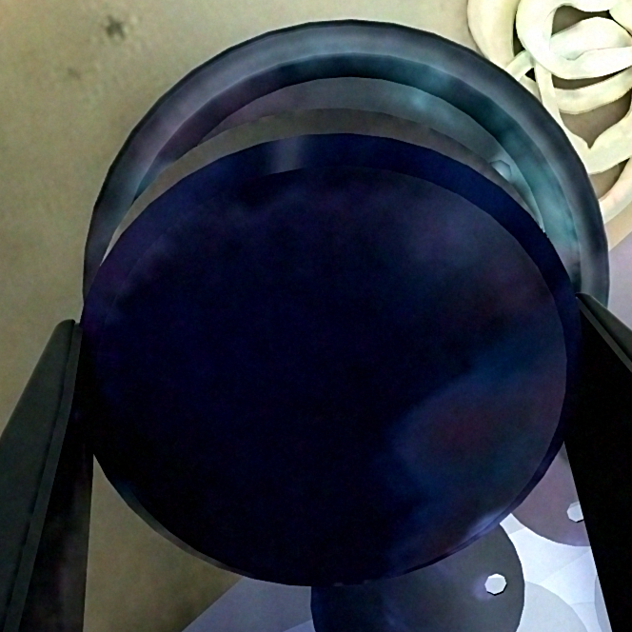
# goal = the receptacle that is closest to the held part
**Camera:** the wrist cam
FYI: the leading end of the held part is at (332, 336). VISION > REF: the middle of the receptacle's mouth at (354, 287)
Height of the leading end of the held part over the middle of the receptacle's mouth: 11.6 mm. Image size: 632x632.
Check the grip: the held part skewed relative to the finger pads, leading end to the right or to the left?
right
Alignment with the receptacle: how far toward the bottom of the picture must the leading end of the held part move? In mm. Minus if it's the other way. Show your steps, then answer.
Leading end at (332, 336), receptacle at (354, 287)
Gap along the axis ≈ 11.6 mm
Pushed straight in, it lands at (329, 321)
Its miss has a component of 33.4 px toward the bottom of the picture
Scale that way ≈ 7.31 px/mm
Offset = 33.4 / 7.31 = 4.6 mm
Answer: -4.6
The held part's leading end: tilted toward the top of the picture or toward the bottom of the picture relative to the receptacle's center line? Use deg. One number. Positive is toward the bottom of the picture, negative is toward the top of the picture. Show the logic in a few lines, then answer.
Leading end at (332, 336)
10 mm back along its center line: (335, 374)
If it were straight, that would be at (335, 351)
The difference has a component of 23.2 px toward the bottom of the picture
At about 8.52 px/mm, that's 23.2 / 8.52 = 2.7 mm
Its tail end leans asin(2.7 / 10) = 16° that way, so its leading end points toward the top of the picture
Answer: -16
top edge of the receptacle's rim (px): (353, 54)
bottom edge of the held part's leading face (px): (331, 532)
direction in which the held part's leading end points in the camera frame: [-0.11, -0.35, 0.93]
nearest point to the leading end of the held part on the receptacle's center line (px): (359, 299)
